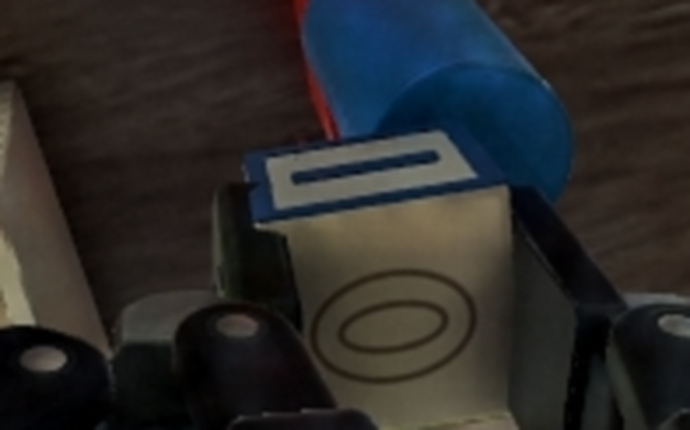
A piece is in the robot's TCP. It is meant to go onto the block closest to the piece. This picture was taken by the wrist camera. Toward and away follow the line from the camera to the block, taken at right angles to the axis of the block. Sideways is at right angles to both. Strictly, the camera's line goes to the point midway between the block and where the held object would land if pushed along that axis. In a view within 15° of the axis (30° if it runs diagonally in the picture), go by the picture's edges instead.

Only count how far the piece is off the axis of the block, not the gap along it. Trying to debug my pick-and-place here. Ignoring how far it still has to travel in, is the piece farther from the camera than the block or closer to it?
Farther

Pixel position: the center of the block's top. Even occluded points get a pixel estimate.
[470, 164]

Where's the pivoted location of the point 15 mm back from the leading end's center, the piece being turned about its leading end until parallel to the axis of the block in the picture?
[382, 295]

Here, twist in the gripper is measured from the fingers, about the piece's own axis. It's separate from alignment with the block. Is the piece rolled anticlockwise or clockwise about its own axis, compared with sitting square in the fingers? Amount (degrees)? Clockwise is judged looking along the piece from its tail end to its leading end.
8.7 degrees anticlockwise

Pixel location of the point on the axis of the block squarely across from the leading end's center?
[479, 177]

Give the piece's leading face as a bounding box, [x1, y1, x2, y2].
[241, 118, 475, 356]

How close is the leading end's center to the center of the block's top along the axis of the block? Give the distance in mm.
4.4 mm

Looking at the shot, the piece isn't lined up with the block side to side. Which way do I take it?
Right

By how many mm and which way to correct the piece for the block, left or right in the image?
18.1 mm right

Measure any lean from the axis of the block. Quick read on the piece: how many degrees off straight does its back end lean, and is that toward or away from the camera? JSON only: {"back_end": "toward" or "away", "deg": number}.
{"back_end": "toward", "deg": 7.4}

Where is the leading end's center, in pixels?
[360, 241]

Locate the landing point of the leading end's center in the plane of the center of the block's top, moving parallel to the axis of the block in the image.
[355, 226]
